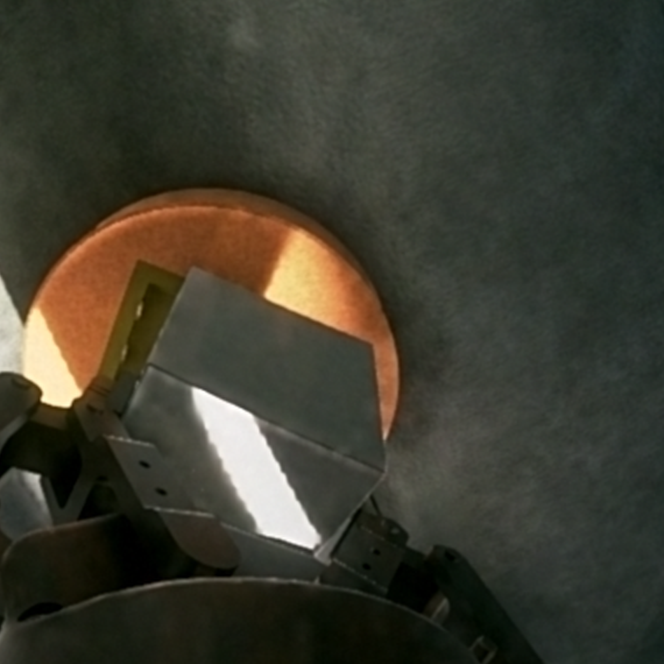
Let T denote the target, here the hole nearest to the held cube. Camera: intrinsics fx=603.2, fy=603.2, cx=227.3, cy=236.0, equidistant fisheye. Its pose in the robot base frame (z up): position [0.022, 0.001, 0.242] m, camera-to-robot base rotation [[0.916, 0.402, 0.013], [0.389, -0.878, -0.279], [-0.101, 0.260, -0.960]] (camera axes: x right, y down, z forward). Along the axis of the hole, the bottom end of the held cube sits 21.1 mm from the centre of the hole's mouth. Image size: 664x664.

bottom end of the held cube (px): (244, 384)
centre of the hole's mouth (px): (203, 393)
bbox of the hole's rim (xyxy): [96, 281, 324, 487]
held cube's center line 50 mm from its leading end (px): (230, 469)
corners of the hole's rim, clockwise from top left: (148, 281), (324, 351), (251, 487), (96, 426)
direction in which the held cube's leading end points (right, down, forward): [0.10, -0.28, 0.95]
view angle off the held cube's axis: 30.9°
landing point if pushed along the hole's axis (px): (248, 358)
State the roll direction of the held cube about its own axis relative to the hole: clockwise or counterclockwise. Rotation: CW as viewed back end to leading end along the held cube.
clockwise
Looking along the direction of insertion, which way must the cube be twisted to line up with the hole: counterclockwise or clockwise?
counterclockwise
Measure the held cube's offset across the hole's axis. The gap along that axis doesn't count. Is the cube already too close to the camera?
Yes
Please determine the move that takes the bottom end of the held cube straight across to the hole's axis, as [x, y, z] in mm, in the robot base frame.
[-10.1, -22.6, 0.0]
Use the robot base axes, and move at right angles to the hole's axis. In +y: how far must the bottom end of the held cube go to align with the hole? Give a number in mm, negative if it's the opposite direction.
-23
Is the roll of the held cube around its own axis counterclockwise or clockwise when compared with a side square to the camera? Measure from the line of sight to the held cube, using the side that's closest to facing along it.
clockwise
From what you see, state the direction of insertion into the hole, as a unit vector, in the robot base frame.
[0.00, 0.00, -1.00]
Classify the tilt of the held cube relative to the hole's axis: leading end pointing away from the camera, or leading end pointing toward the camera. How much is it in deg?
toward, 1.4°
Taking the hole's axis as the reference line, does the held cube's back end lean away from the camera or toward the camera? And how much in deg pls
away, 1.4°
